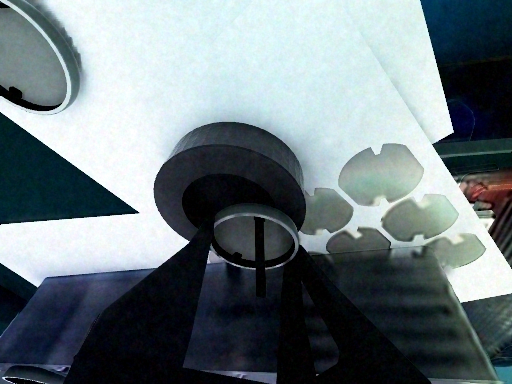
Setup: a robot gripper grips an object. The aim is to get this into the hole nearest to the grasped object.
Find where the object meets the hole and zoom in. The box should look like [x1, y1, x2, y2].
[130, 140, 340, 350]
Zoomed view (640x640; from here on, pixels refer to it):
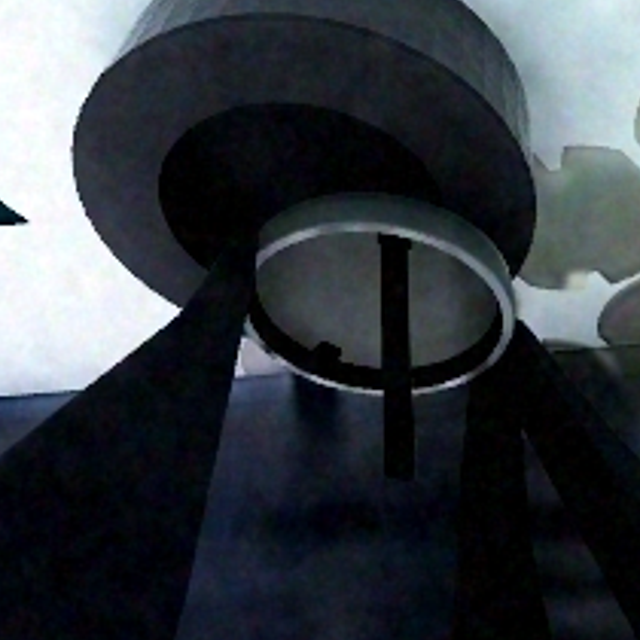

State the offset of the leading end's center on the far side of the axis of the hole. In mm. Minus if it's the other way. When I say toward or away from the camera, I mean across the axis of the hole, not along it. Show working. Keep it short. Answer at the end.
Leading end at (378, 278), hole at (301, 218)
Gap along the axis ≈ 2.7 mm
Pushed straight in, it lands at (379, 267)
Its miss has a component of 34.4 px further from the camera
Scale that way ≈ 3.77 px/mm
Offset = 34.4 / 3.77 = 9.1 mm
So: 9.1

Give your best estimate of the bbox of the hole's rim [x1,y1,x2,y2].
[158, 102, 445, 308]

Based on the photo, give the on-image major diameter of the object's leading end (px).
257 px

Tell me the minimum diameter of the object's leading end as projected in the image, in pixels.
165 px

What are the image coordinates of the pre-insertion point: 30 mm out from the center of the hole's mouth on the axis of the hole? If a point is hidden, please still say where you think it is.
(264, 367)

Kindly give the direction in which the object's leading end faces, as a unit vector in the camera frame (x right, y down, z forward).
[0.10, -0.66, 0.74]

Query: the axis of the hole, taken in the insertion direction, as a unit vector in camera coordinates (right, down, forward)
[0.10, -0.65, 0.75]

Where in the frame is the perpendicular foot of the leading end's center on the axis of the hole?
(298, 229)

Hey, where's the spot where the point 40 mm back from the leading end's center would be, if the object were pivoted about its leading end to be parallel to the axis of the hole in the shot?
(349, 500)

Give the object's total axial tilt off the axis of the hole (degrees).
0°
